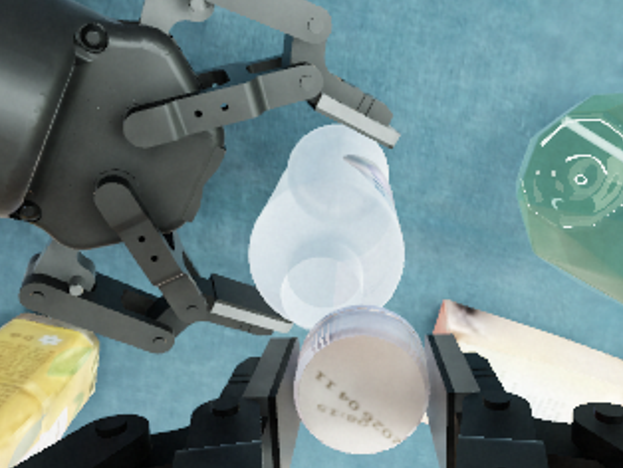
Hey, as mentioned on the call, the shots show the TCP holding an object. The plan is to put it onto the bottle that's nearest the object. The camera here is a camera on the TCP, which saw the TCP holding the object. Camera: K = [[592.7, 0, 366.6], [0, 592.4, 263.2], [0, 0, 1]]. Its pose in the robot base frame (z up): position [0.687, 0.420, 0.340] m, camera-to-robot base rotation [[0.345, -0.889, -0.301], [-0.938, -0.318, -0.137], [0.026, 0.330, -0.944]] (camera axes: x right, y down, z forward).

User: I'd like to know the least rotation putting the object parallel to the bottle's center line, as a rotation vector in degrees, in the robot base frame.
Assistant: [3, -6, 0]

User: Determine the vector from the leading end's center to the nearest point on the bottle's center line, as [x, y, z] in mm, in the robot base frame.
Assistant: [1.7, 13.3, 0.0]

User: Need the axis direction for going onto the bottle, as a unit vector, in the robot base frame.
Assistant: [0.00, 0.00, -1.00]

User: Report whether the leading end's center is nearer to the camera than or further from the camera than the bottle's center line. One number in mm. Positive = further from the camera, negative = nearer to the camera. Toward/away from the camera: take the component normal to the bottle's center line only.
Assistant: +5.6

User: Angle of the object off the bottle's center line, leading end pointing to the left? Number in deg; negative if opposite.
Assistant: -1.2

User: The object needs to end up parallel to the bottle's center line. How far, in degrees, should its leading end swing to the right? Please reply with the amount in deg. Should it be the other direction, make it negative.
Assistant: -1.2

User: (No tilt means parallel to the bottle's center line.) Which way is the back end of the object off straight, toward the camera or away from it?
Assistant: Toward the camera, by 6.9°.

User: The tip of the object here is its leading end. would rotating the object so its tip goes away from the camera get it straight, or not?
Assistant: no

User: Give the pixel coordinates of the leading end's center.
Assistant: (362, 365)

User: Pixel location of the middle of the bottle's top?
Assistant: (321, 295)

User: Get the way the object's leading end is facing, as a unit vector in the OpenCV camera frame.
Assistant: [-0.01, -0.21, 0.98]

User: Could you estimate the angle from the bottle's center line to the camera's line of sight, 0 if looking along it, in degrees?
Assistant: 22.5 deg

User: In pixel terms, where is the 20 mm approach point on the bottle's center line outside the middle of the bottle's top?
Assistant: (318, 323)

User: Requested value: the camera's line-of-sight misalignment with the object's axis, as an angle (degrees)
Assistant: 22.0 deg

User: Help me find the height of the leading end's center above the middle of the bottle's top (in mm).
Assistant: 32.9 mm

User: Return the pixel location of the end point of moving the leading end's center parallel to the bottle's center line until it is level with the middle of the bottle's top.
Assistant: (360, 313)

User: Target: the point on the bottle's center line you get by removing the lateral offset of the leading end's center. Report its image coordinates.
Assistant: (315, 344)

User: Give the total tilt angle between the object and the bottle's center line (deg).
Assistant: 7.0 deg
